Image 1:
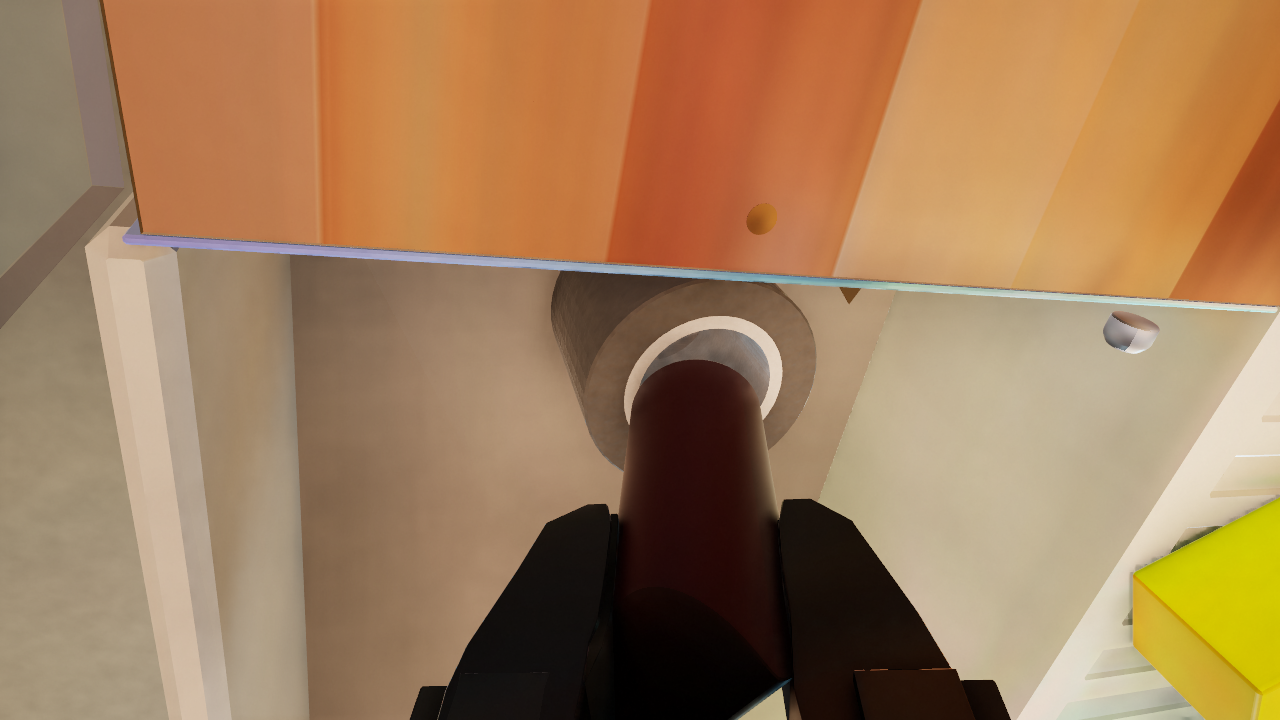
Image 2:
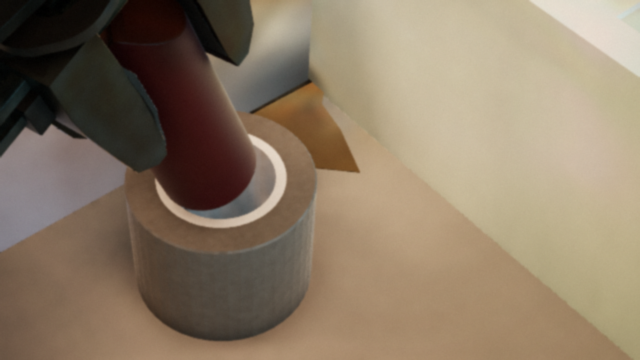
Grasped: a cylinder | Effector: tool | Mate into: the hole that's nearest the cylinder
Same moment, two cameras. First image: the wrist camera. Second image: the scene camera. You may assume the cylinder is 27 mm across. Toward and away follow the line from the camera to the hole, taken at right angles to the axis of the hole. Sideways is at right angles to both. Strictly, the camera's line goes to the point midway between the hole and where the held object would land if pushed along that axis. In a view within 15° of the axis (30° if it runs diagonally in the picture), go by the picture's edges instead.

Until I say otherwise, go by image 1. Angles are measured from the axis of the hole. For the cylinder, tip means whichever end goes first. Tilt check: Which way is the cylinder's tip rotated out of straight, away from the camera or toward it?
The tip is rotated 13° away from the camera.

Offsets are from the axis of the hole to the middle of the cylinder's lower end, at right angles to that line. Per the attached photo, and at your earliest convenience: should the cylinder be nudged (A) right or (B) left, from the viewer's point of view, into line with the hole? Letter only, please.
A

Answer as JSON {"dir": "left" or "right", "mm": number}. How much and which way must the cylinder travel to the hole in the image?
{"dir": "right", "mm": 4.4}

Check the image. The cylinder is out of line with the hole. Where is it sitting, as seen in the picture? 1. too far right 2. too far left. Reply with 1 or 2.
2

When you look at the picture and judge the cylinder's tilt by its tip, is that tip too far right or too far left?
The tip is too far right.

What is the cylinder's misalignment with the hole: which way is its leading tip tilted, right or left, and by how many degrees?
Right, 14 degrees
